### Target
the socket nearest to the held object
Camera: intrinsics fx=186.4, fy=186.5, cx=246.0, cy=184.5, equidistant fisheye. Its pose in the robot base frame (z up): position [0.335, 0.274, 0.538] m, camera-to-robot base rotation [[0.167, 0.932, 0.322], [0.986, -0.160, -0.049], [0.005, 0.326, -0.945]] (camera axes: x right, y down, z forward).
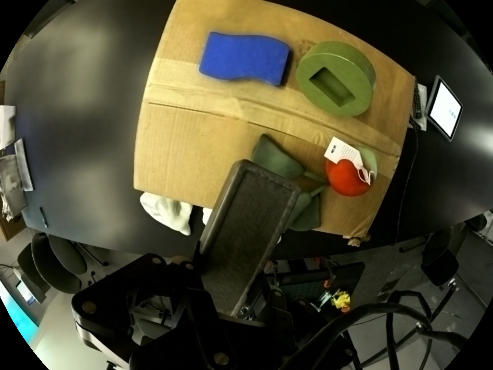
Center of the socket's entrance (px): x=332, y=88
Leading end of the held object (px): x=268, y=172
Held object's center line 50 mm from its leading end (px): x=241, y=232
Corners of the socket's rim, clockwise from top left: x=308, y=79, x=324, y=66, x=357, y=98, x=339, y=107
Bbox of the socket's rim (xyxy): [308, 66, 357, 107]
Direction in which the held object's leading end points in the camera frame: [0.40, -0.92, 0.02]
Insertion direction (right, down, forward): [0.52, -0.85, 0.13]
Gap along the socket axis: 12.79 cm
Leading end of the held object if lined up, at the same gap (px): x=281, y=186
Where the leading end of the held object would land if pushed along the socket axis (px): x=326, y=70
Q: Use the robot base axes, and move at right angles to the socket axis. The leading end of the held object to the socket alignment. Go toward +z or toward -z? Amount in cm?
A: -z, 1.21 cm
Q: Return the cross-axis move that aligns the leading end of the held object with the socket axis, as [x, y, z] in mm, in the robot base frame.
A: [17.6, 10.6, -12.1]
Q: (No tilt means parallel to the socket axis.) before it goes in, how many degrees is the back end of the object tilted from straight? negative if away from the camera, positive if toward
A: -7.7°
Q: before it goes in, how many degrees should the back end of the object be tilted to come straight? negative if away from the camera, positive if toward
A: +7.7°
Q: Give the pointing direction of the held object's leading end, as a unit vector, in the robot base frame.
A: [-0.78, 0.54, -0.31]
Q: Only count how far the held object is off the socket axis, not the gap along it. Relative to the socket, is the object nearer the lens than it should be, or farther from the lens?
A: Nearer
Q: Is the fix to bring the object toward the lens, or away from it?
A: Away from the lens, 18.7 mm.
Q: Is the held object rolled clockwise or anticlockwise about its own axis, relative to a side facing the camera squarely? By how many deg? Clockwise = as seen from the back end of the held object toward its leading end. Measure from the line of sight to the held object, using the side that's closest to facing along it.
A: Clockwise, 17.3°
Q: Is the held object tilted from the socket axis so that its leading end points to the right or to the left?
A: Left
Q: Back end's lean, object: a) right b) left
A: a
